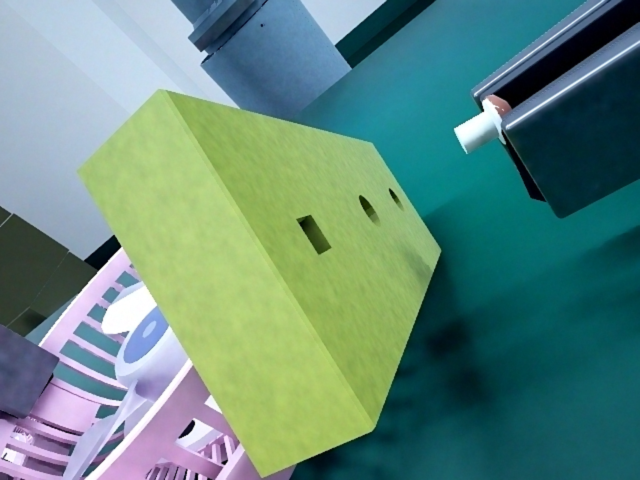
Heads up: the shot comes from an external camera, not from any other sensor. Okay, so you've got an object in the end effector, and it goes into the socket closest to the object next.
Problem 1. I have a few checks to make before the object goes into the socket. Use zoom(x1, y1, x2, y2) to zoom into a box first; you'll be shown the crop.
zoom(280, 20, 560, 300)
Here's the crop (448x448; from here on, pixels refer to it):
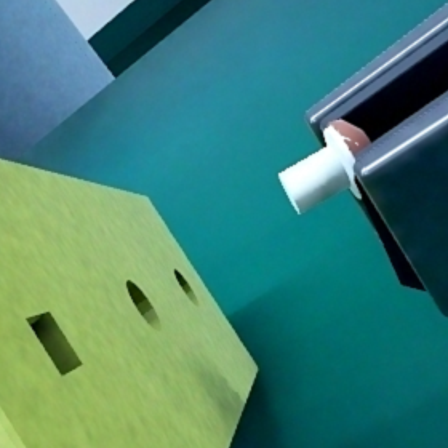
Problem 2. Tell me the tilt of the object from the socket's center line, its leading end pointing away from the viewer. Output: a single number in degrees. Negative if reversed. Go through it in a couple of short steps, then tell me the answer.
Leading end at (289, 194)
10 mm back along its center line: (354, 158)
If it were straight, that would be at (351, 152)
The difference has a component of 0.5 px away from the viewer
At about 0.8 px/mm, that's 0.5 / 0.8 = 0.6 mm
Its tail end leans asin(0.6 / 10) = 3° that way, so its leading end points toward the viewer
Final answer: -3
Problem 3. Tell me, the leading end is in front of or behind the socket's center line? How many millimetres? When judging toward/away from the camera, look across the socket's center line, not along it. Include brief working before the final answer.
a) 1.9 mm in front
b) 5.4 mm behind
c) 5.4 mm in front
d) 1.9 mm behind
Leading end at (289, 194), socket at (144, 305)
Gap along the axis ≈ 28.0 mm
Pushed straight in, it lands at (134, 296)
Its miss has a component of 2.7 px toward the viewer
Scale that way ≈ 1.45 px/mm
Offset = 2.7 / 1.45 = 1.9 mm
Final answer: a
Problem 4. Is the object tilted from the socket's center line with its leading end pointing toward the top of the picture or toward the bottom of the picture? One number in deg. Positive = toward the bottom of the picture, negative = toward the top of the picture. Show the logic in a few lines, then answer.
Leading end at (289, 194)
10 mm back along its center line: (354, 158)
If it were straight, that would be at (351, 152)
The difference has a component of 6.0 px toward the bottom of the picture
At about 6.98 px/mm, that's 6.0 / 6.98 = 0.9 mm
Its tail end leans asin(0.9 / 10) = 5° that way, so its leading end points toward the top of the picture
Final answer: -5
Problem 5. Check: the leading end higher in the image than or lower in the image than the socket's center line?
higher
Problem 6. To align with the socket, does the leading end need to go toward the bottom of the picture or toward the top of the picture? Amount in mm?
2.0 mm down
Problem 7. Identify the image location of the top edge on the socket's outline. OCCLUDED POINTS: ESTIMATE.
(127, 280)
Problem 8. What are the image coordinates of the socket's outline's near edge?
(137, 310)
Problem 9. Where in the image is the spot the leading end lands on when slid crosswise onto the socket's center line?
(296, 205)
